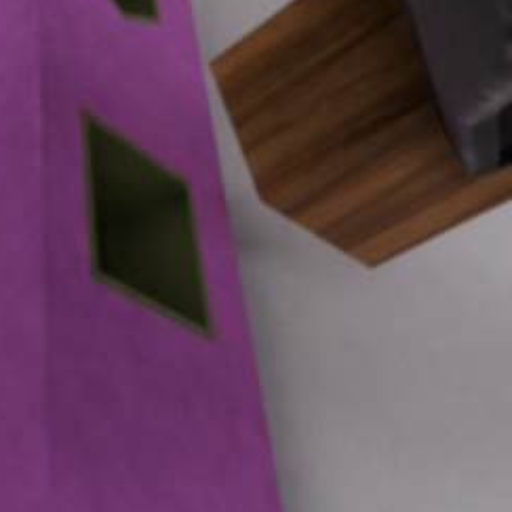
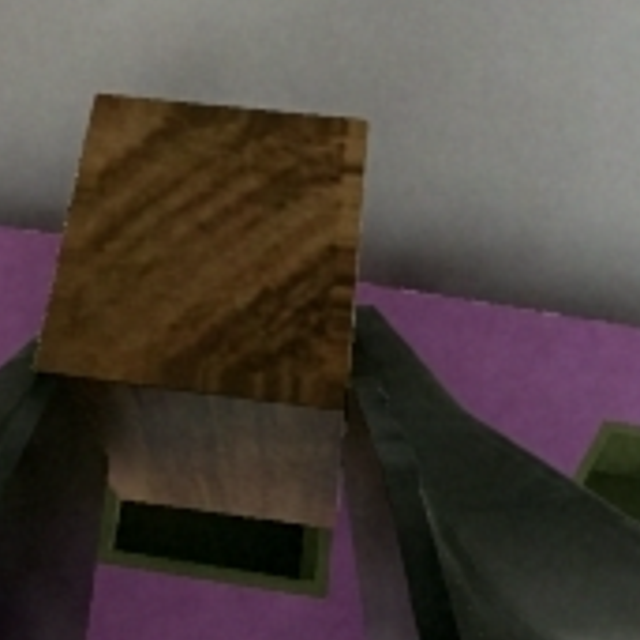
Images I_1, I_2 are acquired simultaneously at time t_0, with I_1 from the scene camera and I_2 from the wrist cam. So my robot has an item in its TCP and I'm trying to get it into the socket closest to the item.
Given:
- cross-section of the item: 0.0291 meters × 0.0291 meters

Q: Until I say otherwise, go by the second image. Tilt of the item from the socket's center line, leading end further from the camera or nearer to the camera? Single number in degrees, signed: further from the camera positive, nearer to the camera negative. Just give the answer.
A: +5.3

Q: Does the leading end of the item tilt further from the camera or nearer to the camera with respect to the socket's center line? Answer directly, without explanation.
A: further

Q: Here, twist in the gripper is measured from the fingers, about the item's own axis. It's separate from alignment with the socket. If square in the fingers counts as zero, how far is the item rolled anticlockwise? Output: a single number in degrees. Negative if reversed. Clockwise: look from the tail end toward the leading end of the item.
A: -9.3

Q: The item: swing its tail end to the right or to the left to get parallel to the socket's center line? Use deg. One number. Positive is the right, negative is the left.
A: +7.1

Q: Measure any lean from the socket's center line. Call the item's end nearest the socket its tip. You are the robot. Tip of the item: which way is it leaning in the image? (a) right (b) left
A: a

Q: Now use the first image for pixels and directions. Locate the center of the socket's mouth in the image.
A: (147, 223)

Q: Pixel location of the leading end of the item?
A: (287, 164)

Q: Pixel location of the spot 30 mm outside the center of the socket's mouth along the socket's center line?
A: (305, 157)

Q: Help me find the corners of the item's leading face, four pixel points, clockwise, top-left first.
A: (207, 62), (308, 134), (370, 270), (259, 202)

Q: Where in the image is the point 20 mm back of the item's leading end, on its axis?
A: (405, 91)

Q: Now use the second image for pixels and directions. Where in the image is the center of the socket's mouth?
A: (225, 457)

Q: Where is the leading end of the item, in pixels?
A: (240, 399)

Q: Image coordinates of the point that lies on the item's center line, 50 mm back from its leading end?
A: (215, 268)

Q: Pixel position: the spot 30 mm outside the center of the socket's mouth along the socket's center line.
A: (244, 394)

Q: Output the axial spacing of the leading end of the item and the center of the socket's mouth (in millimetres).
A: 26.8 mm

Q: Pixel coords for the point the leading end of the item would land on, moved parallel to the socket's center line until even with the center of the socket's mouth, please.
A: (224, 455)

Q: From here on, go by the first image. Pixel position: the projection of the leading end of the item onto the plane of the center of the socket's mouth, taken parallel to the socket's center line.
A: (147, 222)

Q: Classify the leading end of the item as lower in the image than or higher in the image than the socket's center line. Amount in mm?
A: higher, 0.1 mm

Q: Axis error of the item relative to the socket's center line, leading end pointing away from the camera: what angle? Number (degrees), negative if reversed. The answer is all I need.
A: -1.2
